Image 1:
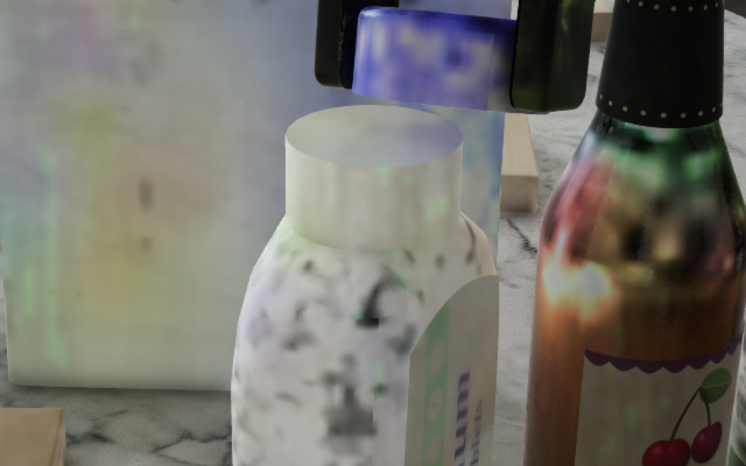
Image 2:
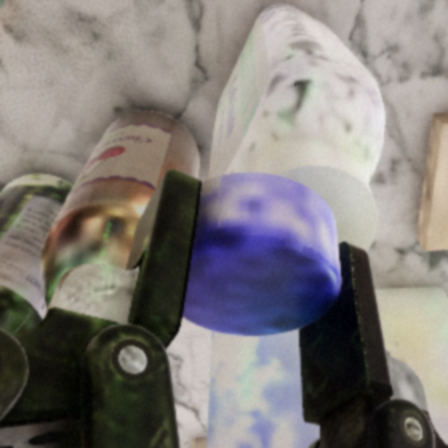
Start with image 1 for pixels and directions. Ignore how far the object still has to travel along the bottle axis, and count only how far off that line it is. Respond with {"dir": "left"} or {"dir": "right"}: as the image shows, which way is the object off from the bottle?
{"dir": "right"}
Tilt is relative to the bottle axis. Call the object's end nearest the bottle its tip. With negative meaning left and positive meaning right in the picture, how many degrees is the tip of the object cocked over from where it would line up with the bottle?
-3°
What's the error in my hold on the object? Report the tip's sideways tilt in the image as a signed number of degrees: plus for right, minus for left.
-3°
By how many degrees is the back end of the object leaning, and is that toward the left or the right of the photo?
3°, toward the right.
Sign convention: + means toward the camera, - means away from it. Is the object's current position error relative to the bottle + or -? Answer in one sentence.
The error is +.
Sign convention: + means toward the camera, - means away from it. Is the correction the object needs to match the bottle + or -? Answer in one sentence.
The correction is -.
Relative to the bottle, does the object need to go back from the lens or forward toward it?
Back from the lens, 4.7 mm.
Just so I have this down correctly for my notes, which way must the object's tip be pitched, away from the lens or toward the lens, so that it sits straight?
Away
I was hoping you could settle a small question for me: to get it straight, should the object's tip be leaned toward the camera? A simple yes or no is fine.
No
